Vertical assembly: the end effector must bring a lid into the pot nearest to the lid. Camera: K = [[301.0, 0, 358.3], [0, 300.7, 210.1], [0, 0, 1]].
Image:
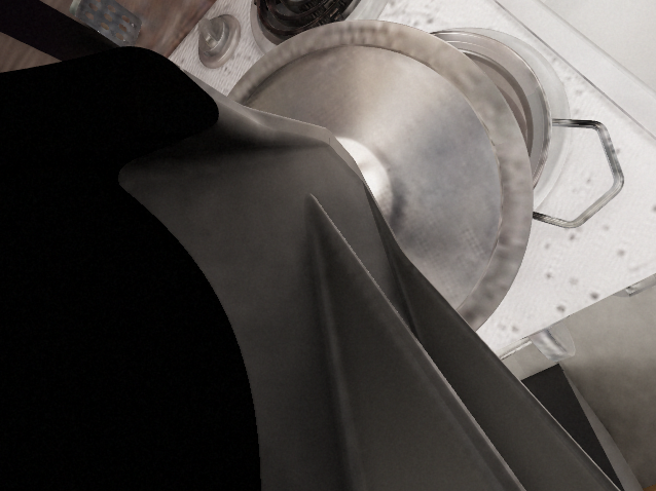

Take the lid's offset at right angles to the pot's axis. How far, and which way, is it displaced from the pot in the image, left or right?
8.1 mm left

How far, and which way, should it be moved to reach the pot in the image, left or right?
8.1 mm right

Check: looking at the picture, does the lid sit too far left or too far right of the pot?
Too far left

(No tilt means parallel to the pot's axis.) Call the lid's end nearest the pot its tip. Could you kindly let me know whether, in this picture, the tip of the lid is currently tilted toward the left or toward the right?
The tip is tilted toward the left.

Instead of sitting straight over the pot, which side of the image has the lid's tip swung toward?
Left

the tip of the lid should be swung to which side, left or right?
right

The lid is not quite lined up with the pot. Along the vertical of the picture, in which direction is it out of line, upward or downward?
Downward

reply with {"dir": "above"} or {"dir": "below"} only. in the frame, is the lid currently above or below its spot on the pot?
{"dir": "below"}

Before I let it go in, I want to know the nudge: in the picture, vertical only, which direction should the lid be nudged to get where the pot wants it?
Up

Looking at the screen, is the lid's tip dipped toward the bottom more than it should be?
No
